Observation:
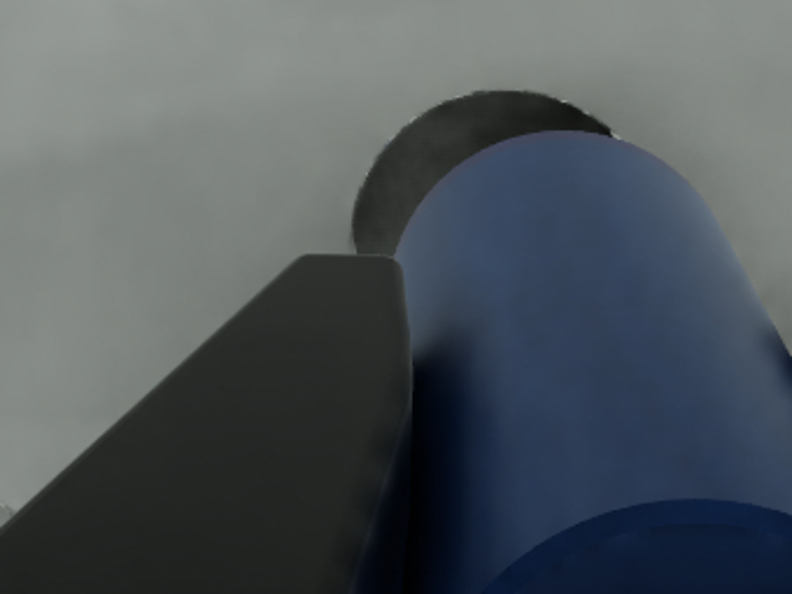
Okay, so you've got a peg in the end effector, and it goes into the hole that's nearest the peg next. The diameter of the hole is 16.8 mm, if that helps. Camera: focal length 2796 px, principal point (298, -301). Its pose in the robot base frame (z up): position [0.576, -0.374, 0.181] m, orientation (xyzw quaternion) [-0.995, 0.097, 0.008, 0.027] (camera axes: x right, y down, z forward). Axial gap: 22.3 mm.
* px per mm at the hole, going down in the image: 18.7
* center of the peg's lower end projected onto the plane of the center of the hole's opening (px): (531, 232)
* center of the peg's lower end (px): (561, 299)
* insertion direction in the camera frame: [0.02, 0.05, 1.00]
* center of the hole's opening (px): (506, 247)
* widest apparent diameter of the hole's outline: 315 px
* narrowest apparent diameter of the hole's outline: 310 px
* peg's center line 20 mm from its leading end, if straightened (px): (599, 383)

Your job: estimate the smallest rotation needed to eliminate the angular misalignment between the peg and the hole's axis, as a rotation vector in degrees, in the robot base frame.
[-6, 0, 0]
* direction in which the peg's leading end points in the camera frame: [0.01, -0.06, 1.00]

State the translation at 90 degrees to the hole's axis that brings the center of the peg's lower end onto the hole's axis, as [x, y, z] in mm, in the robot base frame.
[-1.5, -0.5, 0.0]

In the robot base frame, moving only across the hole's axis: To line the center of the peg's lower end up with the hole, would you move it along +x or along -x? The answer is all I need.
-x

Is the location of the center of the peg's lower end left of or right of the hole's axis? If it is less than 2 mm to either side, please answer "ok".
ok

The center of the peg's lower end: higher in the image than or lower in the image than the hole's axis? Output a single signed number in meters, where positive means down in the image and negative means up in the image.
-0.0008

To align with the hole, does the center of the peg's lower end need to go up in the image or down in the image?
down
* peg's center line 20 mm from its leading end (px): (607, 439)

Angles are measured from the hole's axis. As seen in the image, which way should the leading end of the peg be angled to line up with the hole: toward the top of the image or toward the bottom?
bottom

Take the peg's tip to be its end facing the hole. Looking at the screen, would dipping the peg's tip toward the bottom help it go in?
Yes

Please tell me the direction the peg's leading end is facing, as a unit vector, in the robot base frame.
[0.01, 0.11, -0.99]
